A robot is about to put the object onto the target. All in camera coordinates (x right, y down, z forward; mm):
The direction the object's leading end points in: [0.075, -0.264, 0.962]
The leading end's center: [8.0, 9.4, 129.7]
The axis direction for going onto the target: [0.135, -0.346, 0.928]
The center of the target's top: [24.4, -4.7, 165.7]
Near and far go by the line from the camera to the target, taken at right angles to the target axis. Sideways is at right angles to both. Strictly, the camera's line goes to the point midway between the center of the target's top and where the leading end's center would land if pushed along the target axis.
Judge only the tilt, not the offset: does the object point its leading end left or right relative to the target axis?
Left

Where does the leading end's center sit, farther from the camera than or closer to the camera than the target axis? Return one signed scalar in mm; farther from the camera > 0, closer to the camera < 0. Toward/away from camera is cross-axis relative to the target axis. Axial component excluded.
1

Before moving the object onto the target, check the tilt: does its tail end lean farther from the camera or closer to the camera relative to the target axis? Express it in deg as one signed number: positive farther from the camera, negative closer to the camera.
-5

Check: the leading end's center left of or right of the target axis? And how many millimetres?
11 mm left
